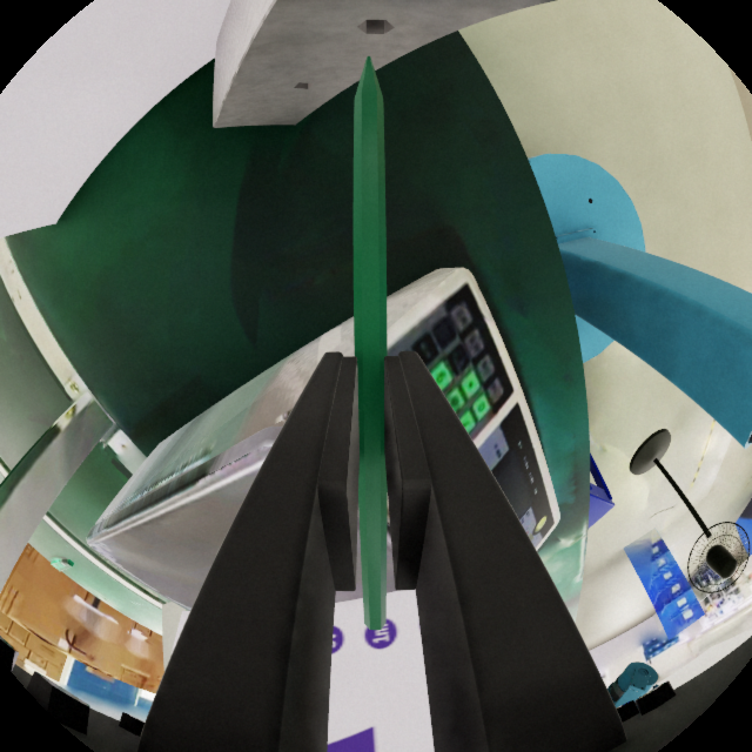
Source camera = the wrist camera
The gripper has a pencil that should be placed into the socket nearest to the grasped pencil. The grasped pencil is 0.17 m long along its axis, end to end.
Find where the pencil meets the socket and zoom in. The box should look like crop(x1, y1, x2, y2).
crop(300, 0, 470, 170)
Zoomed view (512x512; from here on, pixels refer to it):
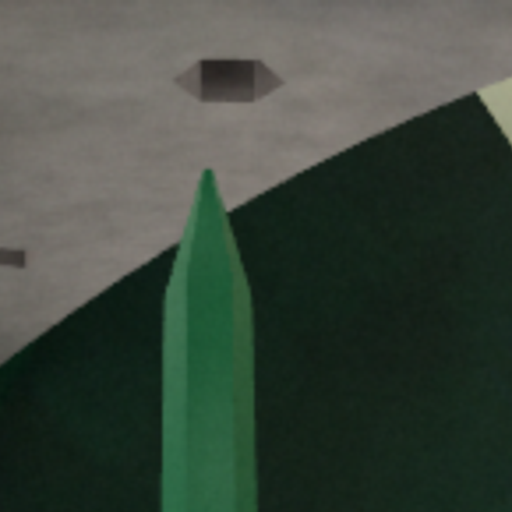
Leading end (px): [207, 171]
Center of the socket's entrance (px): [229, 81]
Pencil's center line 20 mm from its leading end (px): [208, 321]
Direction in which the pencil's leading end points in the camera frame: [-0.01, -0.99, -0.17]
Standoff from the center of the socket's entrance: 10 mm
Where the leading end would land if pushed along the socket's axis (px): [206, 94]
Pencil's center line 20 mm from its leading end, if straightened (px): [210, 354]
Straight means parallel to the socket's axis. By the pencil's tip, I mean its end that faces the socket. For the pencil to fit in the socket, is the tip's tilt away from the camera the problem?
Yes
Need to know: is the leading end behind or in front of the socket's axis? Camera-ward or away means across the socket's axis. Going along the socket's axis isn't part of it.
Behind
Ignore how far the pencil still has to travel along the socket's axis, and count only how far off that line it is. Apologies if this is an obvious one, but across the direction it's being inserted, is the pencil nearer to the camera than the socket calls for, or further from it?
further
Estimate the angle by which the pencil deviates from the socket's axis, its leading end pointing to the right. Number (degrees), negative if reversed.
0.2
